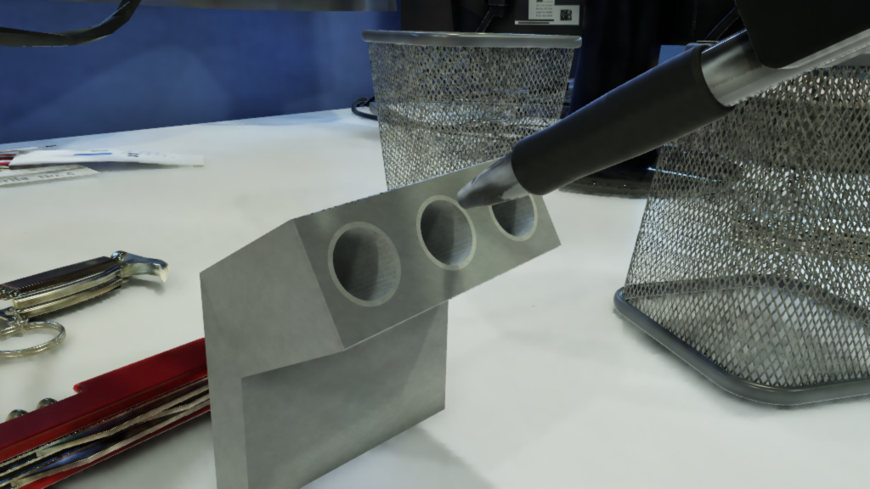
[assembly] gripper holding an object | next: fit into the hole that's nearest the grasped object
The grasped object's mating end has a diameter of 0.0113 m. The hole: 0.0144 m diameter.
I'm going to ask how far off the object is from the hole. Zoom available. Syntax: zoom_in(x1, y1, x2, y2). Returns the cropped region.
zoom_in(370, 100, 600, 330)
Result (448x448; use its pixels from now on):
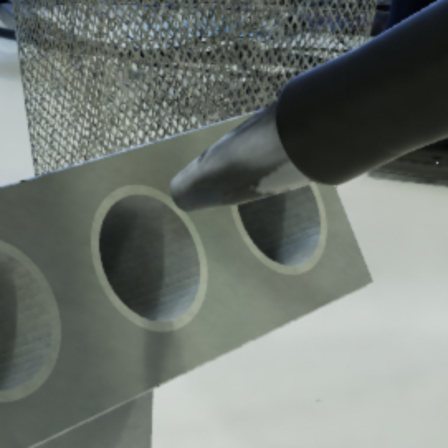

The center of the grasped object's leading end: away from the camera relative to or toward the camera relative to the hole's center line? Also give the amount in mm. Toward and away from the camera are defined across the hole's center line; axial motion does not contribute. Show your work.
Leading end at (184, 193), hole at (151, 257)
Gap along the axis ≈ 5.2 mm
Pushed straight in, it lands at (153, 208)
Its miss has a component of 21.6 px away from the camera
Scale that way ≈ 6.5 px/mm
Offset = 21.6 / 6.5 = 3.3 mm
=> Away, 3.3 mm

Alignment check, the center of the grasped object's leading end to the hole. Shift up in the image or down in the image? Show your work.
Leading end at (184, 193), hole at (151, 257)
Gap along the axis ≈ 5.2 mm
Pushed straight in, it lands at (153, 208)
Its miss has a component of 44.4 px up in the image
Scale that way ≈ 9.12 px/mm
Offset = 44.4 / 9.12 = 4.9 mm
=> Down

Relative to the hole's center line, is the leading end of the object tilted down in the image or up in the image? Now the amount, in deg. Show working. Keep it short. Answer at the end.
Leading end at (184, 193)
30 mm back along its center line: (401, 92)
If it were straight, that would be at (402, 95)
The difference has a component of 3.2 px up in the image
At about 10.96 px/mm, that's 3.2 / 10.96 = 0.3 mm
Its back end leans asin(0.3 / 30) = 1° that way, so its leading end points down in the image
=> Down, 1°
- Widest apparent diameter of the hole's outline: 132 px
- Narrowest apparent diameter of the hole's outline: 95 px
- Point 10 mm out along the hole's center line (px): (213, 231)
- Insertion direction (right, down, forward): [-0.63, 0.25, 0.73]
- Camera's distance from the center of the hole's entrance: 14.7 cm
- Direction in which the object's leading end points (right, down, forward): [-0.63, 0.26, 0.73]
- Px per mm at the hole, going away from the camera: 6.6
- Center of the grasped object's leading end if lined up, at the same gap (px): (182, 244)
